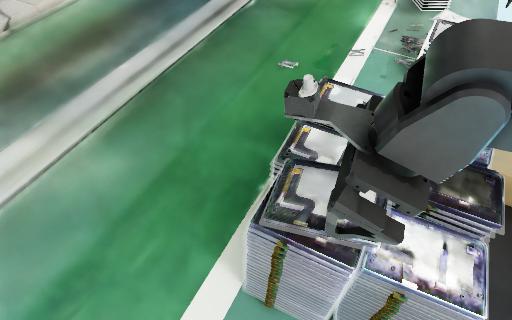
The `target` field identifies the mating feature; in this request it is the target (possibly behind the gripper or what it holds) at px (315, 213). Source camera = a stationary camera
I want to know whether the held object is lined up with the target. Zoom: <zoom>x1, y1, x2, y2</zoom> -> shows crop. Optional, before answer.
<zoom>160, 40, 440, 320</zoom>
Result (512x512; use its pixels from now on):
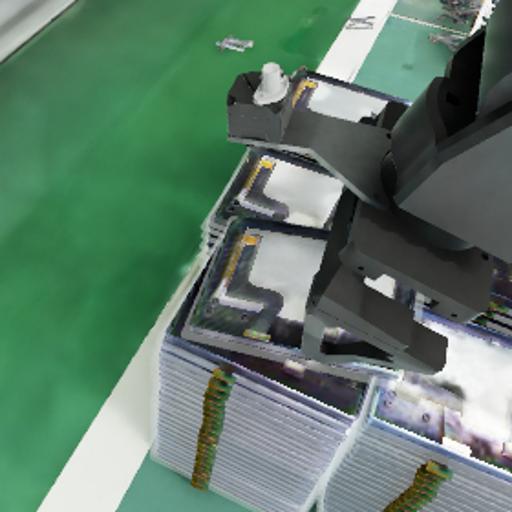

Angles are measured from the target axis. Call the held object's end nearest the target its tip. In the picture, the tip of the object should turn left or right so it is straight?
left

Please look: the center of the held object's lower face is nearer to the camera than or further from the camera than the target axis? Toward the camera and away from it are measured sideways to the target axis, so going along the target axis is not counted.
Further

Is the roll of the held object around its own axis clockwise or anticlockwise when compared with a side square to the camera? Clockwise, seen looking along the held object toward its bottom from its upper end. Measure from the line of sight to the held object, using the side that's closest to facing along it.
Clockwise

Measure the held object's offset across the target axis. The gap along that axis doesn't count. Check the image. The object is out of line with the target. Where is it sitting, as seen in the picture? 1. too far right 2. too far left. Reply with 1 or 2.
1

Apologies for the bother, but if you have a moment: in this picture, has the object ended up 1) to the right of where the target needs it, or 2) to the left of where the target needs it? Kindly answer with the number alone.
1

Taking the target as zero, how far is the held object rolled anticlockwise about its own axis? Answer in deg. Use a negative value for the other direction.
6

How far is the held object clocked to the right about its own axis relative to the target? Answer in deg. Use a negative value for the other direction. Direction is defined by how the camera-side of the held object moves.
6
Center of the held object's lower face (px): (307, 292)
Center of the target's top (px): (283, 316)
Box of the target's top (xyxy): [163, 232, 399, 421]
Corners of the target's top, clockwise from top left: (224, 232), (399, 300), (358, 421), (163, 333)
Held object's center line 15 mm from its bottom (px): (307, 277)
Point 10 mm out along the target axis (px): (286, 307)
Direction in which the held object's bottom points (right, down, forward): [0.16, 0.67, 0.72]
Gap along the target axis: 17.7 mm
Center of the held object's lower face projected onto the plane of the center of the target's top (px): (302, 309)
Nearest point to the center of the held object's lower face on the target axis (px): (288, 300)
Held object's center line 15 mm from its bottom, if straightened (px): (312, 277)
